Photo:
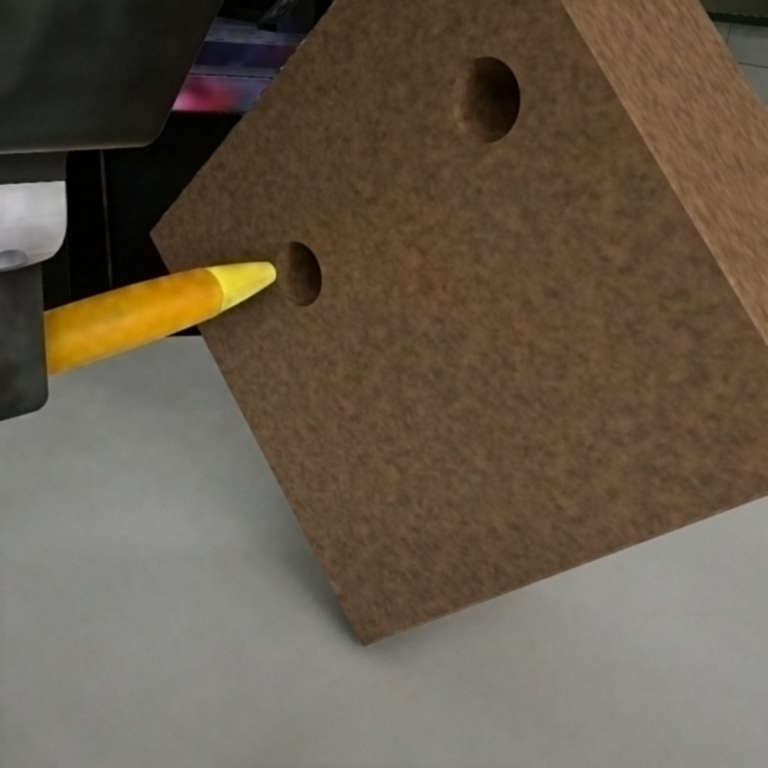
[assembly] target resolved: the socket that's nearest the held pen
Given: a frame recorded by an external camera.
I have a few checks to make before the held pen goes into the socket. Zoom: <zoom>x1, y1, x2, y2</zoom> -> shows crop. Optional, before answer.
<zoom>120, 120, 410, 410</zoom>
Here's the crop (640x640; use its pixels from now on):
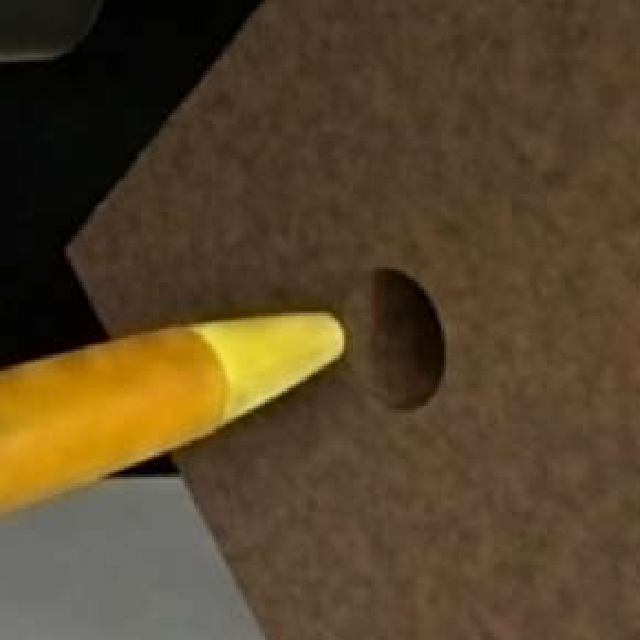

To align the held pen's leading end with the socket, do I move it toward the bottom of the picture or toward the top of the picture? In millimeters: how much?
down, 1.7 mm

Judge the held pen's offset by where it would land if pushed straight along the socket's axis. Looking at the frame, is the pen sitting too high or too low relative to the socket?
Too high

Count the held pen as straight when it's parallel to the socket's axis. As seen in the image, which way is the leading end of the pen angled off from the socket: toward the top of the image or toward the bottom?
top

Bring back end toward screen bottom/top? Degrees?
Toward screen top, 4.0°

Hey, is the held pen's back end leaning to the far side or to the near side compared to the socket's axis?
far side

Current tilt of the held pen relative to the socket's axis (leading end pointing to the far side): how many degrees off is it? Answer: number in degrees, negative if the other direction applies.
-2.5

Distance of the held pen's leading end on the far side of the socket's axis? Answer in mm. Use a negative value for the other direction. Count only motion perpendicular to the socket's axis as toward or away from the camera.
4.9

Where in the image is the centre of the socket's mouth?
[393, 340]

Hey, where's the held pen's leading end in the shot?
[330, 335]

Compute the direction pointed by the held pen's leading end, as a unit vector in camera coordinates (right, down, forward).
[0.66, -0.32, 0.68]

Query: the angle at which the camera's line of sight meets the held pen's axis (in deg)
51.5 degrees

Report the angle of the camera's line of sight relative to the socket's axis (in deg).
47.2 degrees

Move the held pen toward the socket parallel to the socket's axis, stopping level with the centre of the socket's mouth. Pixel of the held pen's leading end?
[352, 330]

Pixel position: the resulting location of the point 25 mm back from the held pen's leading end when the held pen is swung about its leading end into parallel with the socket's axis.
[102, 387]

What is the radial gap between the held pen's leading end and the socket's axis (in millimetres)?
5.2 mm
